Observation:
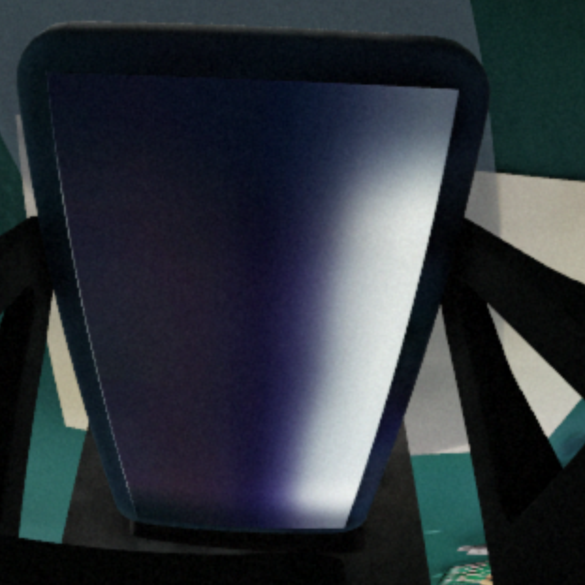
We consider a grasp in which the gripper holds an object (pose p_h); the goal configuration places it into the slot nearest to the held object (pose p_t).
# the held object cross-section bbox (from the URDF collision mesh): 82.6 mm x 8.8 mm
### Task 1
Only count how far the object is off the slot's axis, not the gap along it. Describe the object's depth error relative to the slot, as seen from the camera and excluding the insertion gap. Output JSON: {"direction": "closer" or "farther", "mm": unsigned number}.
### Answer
{"direction": "closer", "mm": 1.7}

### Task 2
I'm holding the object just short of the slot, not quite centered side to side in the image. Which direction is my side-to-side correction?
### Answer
Rightward.

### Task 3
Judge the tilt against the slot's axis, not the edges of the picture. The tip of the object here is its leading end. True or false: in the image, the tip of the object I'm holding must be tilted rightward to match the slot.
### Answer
False

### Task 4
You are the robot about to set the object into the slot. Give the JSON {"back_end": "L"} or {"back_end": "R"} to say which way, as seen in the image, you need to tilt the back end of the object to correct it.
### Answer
{"back_end": "R"}
